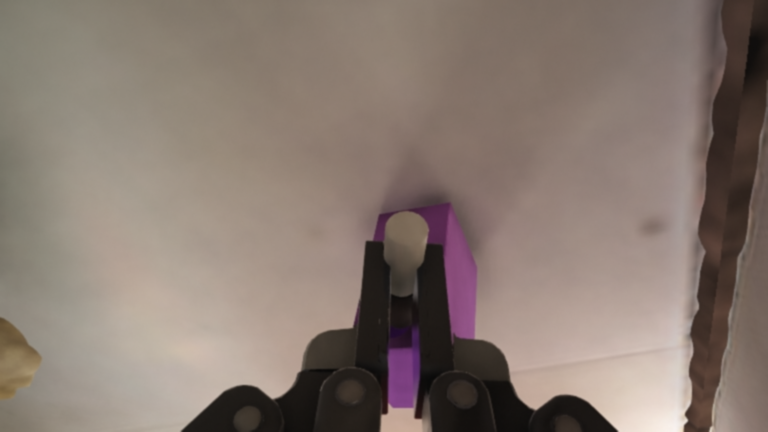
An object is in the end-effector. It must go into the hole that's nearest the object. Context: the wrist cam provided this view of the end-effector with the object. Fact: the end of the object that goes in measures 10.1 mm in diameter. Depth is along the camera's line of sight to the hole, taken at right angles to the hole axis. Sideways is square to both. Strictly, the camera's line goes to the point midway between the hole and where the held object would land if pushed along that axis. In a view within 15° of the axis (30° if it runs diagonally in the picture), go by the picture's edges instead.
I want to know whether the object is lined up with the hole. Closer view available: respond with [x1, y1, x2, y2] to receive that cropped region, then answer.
[320, 190, 490, 360]
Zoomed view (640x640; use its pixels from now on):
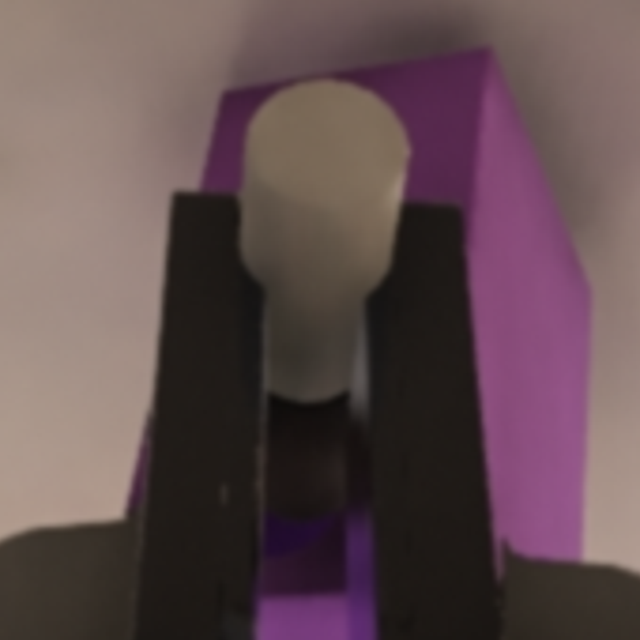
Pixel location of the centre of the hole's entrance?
(279,499)
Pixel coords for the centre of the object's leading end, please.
(301,468)
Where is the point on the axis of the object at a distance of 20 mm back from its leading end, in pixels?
(304,343)
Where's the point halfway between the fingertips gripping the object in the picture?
(304,291)
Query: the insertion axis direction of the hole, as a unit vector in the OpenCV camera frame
[0.37, 0.68, 0.63]
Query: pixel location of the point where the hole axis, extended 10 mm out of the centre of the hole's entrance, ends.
(234,428)
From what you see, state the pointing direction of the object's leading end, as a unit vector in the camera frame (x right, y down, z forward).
[0.02, 0.60, 0.80]
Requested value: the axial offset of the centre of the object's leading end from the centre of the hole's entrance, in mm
3.3
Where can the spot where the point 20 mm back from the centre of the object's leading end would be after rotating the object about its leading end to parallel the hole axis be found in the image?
(205,315)
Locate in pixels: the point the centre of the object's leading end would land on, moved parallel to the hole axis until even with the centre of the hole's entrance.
(315,491)
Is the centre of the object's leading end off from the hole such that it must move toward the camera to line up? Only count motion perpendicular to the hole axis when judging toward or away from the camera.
no
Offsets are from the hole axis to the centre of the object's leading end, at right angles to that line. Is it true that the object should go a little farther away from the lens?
Yes
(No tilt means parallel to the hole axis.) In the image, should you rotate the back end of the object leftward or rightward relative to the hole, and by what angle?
Leftward, 14°
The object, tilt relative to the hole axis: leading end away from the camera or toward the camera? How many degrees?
19° away
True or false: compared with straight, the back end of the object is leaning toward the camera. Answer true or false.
true
